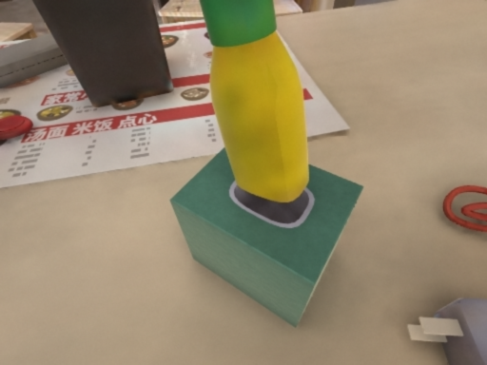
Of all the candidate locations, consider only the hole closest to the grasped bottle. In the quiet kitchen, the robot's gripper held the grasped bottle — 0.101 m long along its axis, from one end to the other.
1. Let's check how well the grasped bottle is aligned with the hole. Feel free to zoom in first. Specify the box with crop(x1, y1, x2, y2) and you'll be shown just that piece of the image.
crop(110, 0, 410, 300)
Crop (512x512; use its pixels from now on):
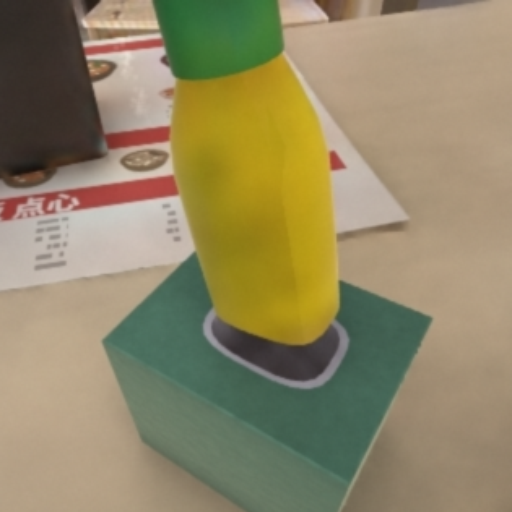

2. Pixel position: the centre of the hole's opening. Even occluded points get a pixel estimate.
[274, 331]

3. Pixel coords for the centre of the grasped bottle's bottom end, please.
[276, 311]

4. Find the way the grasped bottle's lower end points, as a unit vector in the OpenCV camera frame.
[0.20, 0.72, 0.66]

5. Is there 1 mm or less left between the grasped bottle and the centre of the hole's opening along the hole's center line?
no

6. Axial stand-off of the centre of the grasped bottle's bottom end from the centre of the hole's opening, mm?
8.3 mm

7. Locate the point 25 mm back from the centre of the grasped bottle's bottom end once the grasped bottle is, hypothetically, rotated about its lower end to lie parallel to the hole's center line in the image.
[281, 229]

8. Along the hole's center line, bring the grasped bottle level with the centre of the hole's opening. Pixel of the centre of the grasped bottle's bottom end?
[274, 333]

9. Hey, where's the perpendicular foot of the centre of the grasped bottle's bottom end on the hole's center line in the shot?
[275, 310]

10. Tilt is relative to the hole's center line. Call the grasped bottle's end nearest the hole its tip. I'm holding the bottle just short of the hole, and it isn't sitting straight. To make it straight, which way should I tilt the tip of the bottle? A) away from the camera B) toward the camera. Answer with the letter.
A

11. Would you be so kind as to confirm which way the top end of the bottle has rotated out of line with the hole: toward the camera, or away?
Away

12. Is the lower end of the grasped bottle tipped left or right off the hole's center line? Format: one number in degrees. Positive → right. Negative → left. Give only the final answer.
10

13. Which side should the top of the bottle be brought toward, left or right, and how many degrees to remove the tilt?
Right, 10°
